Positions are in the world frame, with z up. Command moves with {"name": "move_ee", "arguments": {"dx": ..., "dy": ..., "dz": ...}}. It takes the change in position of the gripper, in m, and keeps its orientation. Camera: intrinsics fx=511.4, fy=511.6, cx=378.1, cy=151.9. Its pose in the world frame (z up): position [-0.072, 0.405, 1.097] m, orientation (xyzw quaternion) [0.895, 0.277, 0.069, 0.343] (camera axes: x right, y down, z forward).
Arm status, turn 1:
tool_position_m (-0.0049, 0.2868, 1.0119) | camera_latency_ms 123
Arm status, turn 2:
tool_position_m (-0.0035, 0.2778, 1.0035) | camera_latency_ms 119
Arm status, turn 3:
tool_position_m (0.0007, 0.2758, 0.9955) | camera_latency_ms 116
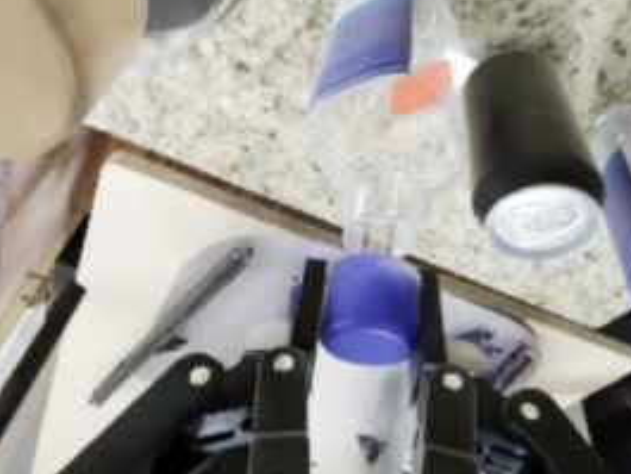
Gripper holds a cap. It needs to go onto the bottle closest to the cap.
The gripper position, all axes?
(0.0007, 0.2758, 0.9955)

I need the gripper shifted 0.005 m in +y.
{"name": "move_ee", "arguments": {"dx": 0.0000, "dy": 0.0050, "dz": 0.0000}}

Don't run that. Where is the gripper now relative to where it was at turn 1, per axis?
(0.0056, -0.0110, -0.0164)
